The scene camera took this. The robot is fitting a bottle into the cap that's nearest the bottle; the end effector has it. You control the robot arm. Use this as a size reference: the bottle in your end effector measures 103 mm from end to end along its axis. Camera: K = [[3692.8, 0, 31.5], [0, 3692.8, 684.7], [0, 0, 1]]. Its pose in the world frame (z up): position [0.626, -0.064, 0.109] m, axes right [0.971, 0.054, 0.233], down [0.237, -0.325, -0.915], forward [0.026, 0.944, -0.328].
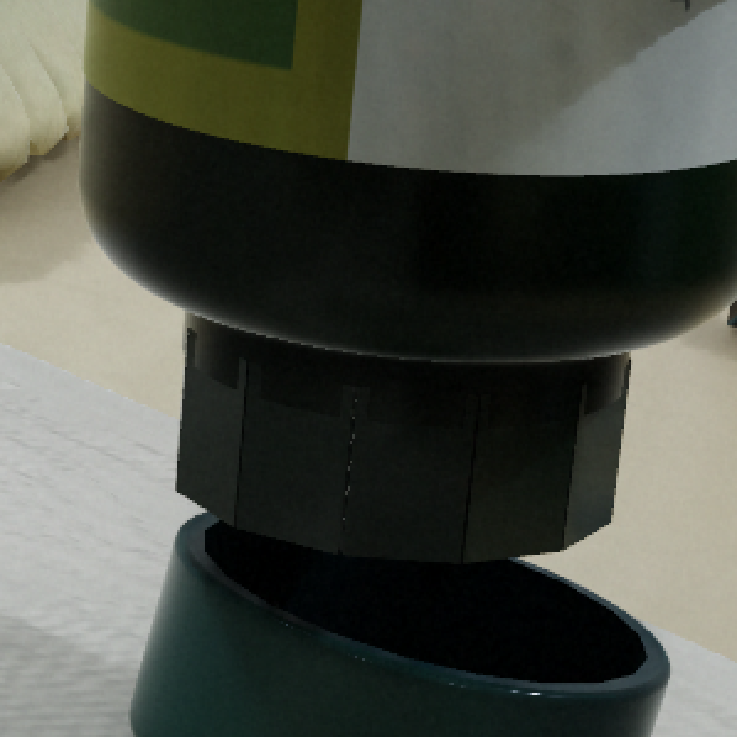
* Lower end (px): (390, 488)
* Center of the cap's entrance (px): (424, 595)
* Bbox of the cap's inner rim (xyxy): [202, 511, 647, 687]
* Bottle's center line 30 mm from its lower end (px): (430, 92)
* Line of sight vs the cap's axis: 74°
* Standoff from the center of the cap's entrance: 8 mm
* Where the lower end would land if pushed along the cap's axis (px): (364, 582)
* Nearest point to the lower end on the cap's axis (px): (451, 502)
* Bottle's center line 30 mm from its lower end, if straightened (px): (500, 100)
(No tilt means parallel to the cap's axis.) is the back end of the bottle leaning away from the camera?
no
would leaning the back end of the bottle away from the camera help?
yes
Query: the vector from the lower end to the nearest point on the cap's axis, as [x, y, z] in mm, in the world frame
[4.7, 0.3, 0.0]
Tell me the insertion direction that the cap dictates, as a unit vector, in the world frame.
[0.00, 0.00, -1.00]
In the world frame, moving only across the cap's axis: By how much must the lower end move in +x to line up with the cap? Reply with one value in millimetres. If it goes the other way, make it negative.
+5
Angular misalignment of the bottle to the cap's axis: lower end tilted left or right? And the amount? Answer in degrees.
Right, 10°
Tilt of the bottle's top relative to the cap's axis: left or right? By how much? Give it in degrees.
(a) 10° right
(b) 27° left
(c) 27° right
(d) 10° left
d
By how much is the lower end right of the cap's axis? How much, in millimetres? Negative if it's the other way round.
-5
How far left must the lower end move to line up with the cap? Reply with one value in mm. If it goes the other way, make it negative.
-5
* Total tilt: 10°
